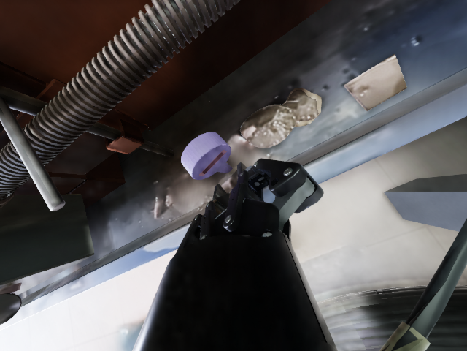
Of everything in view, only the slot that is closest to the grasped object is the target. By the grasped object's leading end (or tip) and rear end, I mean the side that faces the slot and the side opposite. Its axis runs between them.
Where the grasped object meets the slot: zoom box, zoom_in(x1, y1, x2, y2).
zoom_in(170, 120, 270, 220)
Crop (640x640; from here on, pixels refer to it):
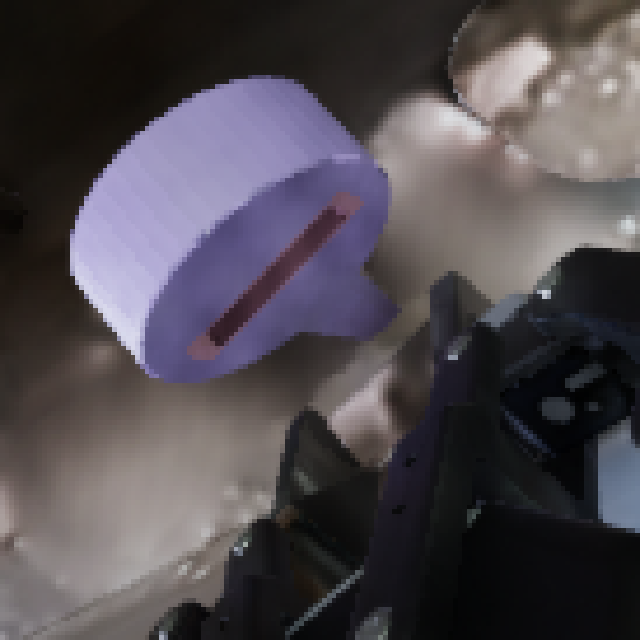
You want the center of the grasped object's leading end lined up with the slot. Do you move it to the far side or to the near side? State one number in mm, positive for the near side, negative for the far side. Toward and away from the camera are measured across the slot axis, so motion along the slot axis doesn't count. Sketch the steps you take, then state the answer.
Leading end at [390, 363], slot at [274, 278]
Gap along the axis ≈ 25.3 mm
Pushed straight in, it lands at [317, 280]
Its miss has a component of 29.8 px to the far side
Scale that way ≈ 1.99 px/mm
Offset = 29.8 / 1.99 = 15.0 mm
Answer: 15.0
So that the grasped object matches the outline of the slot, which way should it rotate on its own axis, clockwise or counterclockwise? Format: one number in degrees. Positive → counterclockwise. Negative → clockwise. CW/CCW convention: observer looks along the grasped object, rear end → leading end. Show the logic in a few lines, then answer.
Across its leading end, its midline runs from [331, 422] to [452, 301]
Matched to the slot, that would run from [325, 422] to [457, 303]
So it's rolled about 9° counterclockwise
Answer: -9
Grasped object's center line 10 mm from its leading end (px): [419, 399]
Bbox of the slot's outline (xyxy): [196, 203, 350, 348]
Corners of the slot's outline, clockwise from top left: [332, 203], [350, 215], [220, 348], [196, 342]
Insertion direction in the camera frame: [-0.64, -0.71, 0.29]
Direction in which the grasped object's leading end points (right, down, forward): [-0.61, -0.74, 0.27]
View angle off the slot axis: 65°
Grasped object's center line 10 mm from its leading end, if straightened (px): [421, 398]
